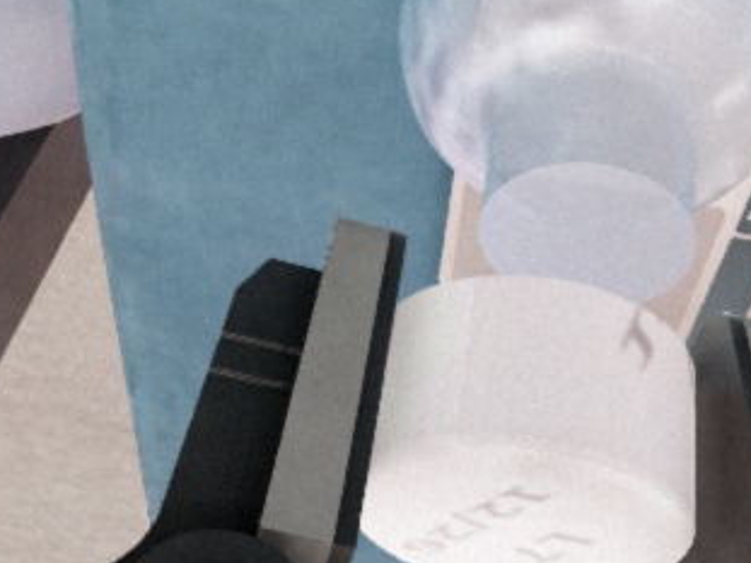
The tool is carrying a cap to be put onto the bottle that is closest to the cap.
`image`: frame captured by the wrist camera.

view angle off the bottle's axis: 48°
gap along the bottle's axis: 24 mm
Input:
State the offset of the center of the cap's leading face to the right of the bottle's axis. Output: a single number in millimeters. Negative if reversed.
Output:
-4
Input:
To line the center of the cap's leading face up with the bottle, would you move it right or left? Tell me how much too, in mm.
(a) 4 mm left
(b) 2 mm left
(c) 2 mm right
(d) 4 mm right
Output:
d
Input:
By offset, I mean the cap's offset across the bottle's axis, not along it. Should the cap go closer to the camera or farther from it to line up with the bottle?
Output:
Farther
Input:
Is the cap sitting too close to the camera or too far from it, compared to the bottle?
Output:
Too close
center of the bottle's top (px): (585, 240)
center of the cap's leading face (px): (530, 368)
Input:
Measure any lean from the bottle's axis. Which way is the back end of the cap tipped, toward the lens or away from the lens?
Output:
Away from the lens
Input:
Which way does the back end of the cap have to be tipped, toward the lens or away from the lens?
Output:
Toward the lens
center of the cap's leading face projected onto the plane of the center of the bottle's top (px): (552, 195)
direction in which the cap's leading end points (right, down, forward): [0.12, -0.78, 0.62]
